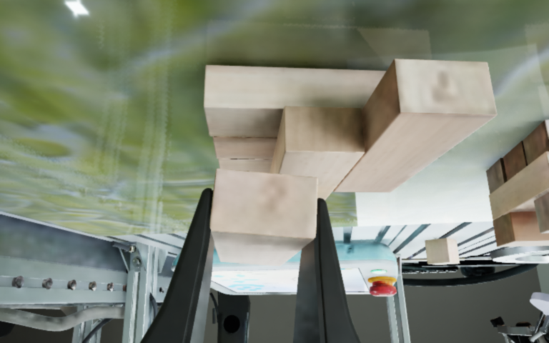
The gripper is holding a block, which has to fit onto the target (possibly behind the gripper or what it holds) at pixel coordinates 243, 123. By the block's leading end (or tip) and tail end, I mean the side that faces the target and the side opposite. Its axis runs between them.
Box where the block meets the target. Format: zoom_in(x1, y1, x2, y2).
zoom_in(90, 80, 350, 340)
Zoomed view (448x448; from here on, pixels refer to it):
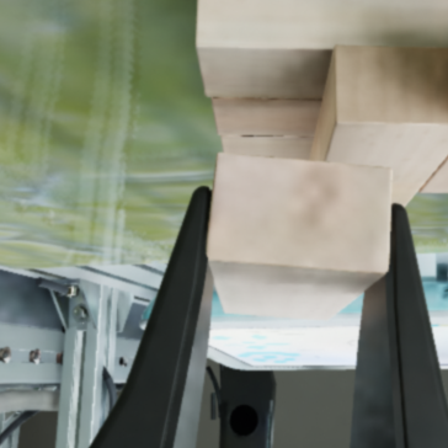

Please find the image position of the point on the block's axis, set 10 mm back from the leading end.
[285, 272]

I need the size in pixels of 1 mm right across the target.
5.2

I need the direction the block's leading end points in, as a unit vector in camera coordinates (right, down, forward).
[0.06, -0.95, 0.31]

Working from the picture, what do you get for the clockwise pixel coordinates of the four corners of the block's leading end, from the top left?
[216, 150], [393, 166], [331, 257], [229, 249]

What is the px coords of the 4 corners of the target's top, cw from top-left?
[193, 44], [335, 49], [322, 100], [203, 97]

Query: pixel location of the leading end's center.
[290, 218]

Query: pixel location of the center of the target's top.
[264, 75]

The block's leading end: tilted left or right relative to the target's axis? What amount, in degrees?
right, 4°

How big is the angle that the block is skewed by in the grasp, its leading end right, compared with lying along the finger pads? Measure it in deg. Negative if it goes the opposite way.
0

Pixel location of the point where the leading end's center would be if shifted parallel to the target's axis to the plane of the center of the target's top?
[290, 79]

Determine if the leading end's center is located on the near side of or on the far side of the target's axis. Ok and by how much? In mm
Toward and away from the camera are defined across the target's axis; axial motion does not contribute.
far side, 2 mm

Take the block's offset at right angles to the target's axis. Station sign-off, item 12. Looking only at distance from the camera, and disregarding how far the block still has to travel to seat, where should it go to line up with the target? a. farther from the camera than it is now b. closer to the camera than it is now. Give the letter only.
b

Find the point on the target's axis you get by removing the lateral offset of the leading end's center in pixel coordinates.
[261, 216]

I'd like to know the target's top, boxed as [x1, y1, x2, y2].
[193, 44, 335, 100]

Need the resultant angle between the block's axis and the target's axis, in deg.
4°
